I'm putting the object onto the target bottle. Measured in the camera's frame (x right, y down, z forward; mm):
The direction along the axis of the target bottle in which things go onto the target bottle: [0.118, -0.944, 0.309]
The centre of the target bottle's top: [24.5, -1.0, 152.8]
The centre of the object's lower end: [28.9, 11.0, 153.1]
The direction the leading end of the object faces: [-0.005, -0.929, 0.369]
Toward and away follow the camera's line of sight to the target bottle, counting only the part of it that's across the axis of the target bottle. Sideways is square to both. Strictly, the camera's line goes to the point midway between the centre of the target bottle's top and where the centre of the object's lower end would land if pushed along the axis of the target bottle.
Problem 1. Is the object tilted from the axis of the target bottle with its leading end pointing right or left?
Left

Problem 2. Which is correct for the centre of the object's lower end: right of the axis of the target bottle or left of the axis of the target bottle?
Right

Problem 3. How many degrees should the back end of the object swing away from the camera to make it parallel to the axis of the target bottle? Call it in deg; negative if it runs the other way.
+3

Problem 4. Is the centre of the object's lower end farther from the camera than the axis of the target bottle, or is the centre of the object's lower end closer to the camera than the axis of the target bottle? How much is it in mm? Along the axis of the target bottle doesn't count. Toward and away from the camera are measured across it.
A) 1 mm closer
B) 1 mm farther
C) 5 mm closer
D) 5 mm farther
D
